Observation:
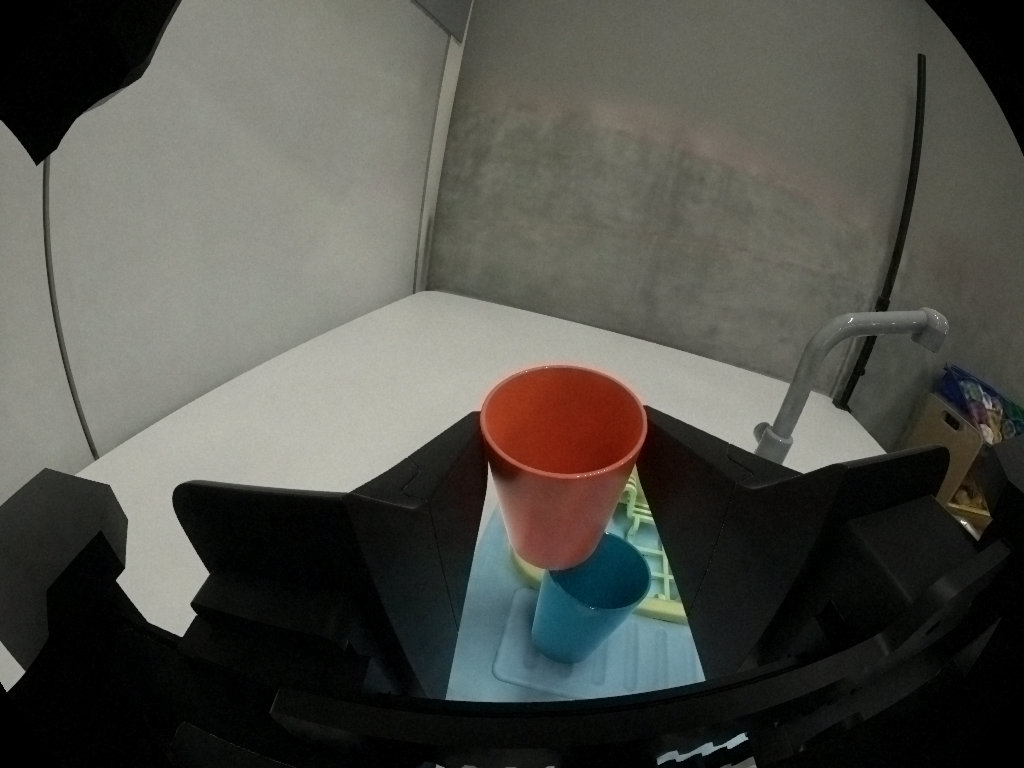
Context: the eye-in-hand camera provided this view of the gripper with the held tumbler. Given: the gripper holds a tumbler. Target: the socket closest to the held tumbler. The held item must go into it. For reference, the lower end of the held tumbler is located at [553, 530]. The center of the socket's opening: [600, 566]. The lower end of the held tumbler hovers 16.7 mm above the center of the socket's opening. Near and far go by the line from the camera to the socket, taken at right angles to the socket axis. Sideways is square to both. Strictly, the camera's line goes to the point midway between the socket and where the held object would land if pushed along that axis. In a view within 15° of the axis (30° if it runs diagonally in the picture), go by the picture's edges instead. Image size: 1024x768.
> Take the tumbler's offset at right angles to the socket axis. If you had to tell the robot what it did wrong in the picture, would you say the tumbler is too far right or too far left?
I'd say it's too far left.
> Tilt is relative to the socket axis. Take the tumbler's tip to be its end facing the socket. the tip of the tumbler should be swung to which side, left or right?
left
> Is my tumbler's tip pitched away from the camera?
Yes.
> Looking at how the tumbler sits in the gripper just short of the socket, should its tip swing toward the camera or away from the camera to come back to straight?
Its tip should swing 15.2° toward the camera.
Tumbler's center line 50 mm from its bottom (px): [563, 421]
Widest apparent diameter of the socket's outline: 101 px
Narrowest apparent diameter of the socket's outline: 73 px
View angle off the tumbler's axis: 32.3°
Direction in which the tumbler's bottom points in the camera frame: [0.03, 0.80, 0.60]
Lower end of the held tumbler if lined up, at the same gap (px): [615, 536]
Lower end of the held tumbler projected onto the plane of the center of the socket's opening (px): [543, 561]
